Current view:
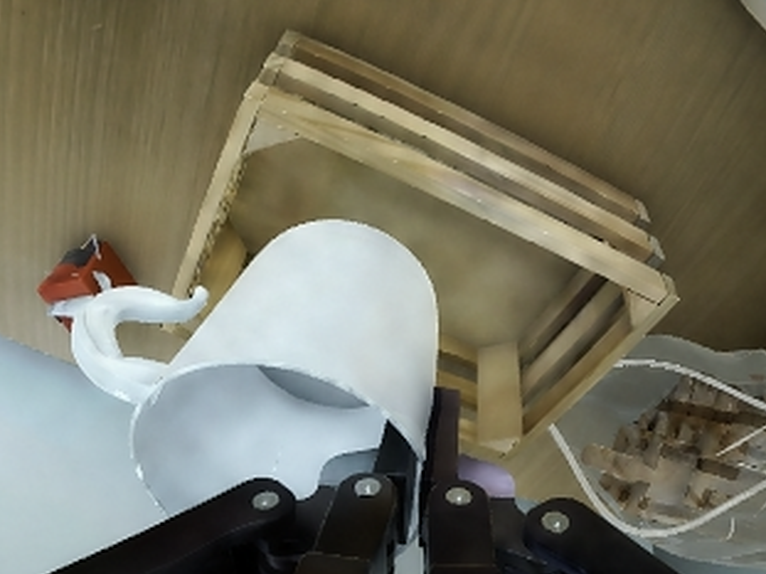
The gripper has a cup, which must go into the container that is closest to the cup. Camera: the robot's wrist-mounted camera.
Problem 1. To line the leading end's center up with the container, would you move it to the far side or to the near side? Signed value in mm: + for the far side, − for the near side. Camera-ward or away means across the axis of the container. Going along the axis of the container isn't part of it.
8.4

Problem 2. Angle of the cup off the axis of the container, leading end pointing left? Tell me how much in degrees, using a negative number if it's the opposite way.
-3

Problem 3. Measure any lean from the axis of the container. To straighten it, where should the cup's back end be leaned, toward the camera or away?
It should be leaned away from the camera.

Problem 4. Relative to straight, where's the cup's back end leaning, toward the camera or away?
It's leaning toward the camera.
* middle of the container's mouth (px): (407, 319)
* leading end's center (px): (340, 308)
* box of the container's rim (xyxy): [173, 114, 662, 452]
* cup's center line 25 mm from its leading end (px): (324, 350)
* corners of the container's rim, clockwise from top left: (254, 114), (662, 305), (505, 452), (173, 324)
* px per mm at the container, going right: 2.9
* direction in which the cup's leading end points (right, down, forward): [0.22, -0.39, 0.89]
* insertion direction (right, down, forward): [0.17, -0.59, 0.79]
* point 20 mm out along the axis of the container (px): (403, 362)
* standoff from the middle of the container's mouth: 8.0 mm
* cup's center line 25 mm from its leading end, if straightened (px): (328, 364)
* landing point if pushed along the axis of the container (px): (343, 292)
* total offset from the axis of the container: 24.8 mm
